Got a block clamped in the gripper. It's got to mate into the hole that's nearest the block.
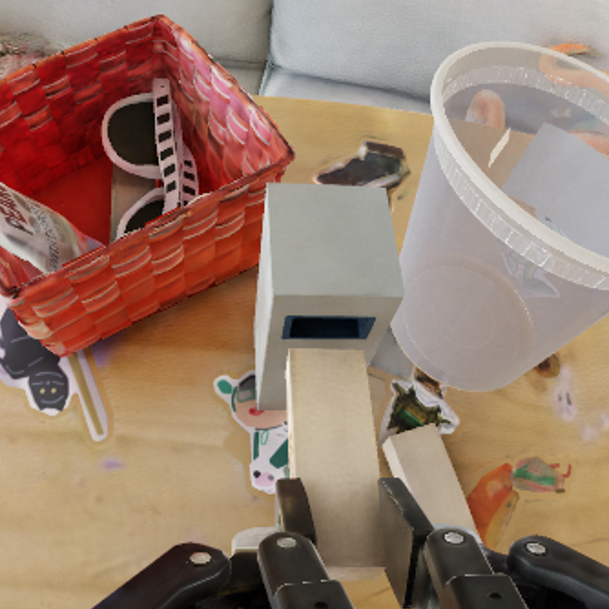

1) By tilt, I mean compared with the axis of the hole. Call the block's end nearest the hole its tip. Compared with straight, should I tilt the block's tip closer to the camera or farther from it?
Closer to the camera.
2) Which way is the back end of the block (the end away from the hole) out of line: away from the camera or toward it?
Toward it
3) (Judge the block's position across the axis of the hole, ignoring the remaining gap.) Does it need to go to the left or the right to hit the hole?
right
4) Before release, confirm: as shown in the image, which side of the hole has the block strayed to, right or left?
Left
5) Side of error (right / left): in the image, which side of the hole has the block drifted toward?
Left
